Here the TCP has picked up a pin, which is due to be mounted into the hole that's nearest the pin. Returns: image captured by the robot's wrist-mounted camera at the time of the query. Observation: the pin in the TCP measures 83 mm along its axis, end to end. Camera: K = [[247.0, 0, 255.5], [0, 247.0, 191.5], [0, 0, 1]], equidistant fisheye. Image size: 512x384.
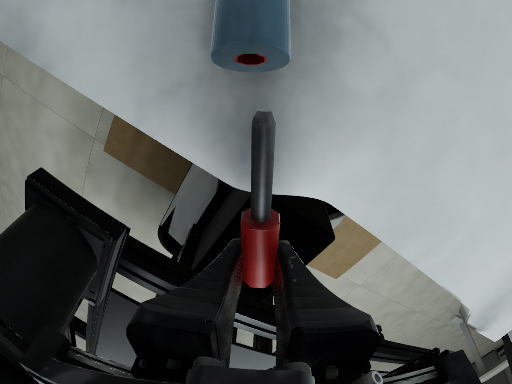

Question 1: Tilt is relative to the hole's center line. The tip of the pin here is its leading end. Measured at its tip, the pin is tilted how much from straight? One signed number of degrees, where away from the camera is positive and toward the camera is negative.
-24°

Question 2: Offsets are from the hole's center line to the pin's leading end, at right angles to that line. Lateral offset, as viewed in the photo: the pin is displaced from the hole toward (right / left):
Right

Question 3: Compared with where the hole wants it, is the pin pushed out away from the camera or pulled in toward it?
Pushed out

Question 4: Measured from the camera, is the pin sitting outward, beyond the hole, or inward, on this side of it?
Outward
